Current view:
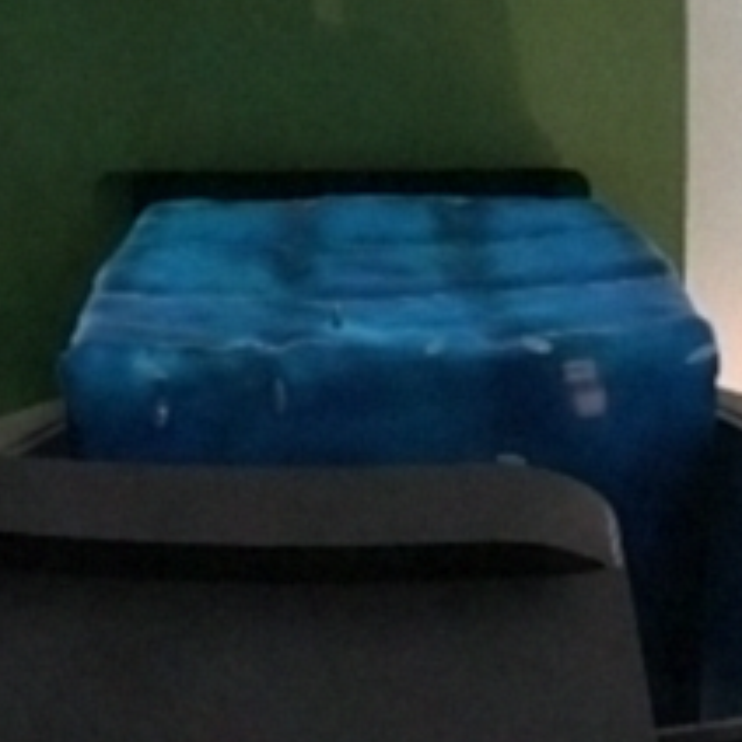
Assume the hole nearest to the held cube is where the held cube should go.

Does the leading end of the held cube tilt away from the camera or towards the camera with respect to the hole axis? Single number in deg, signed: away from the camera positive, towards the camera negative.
-2
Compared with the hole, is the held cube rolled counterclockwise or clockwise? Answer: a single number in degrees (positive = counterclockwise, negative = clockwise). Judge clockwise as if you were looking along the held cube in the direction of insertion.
1
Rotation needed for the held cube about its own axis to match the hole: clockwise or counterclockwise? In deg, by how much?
1° clockwise
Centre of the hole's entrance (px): (341, 394)
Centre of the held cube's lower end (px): (379, 401)
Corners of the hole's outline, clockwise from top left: (93, 164), (590, 165), (581, 587), (107, 585)
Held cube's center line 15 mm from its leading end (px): (381, 442)
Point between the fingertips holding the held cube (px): (376, 405)
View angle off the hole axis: 19°
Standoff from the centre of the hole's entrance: 3.4 mm
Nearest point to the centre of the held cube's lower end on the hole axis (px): (341, 402)
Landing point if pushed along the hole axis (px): (379, 393)
